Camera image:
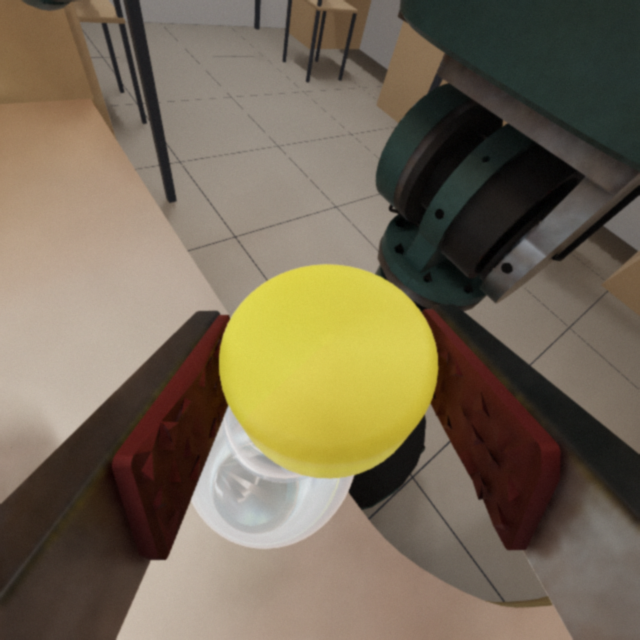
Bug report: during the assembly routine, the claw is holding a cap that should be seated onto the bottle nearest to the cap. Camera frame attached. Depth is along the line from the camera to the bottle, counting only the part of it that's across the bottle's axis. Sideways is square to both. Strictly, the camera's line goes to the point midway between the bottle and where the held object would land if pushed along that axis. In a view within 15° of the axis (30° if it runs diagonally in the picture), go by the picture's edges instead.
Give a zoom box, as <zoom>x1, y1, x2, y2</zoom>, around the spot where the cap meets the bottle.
<zoom>200, 280, 480, 560</zoom>
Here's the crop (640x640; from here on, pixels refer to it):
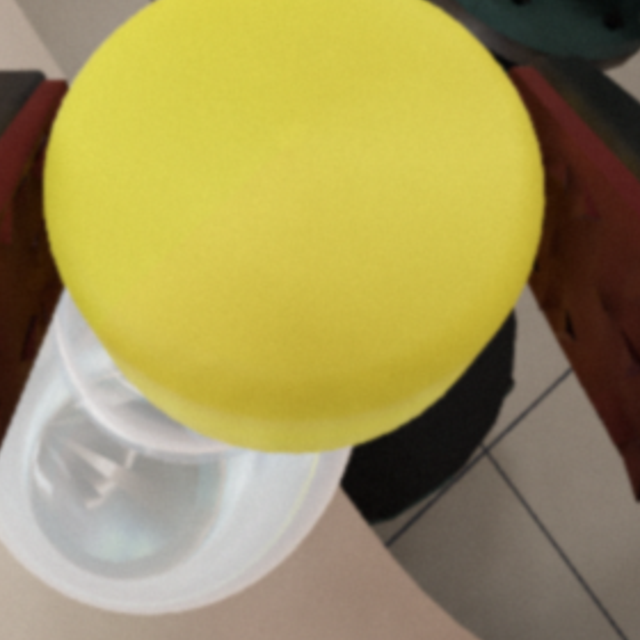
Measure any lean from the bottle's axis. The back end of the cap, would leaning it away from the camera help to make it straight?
Yes
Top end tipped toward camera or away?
toward
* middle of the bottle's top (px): (215, 261)
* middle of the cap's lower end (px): (290, 224)
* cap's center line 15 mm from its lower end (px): (292, 152)
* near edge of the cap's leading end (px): (197, 434)
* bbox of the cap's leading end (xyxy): [82, 56, 500, 455]
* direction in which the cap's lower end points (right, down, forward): [0.00, 0.54, 0.84]
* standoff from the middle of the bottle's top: 16.8 mm
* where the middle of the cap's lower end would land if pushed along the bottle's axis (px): (257, 281)
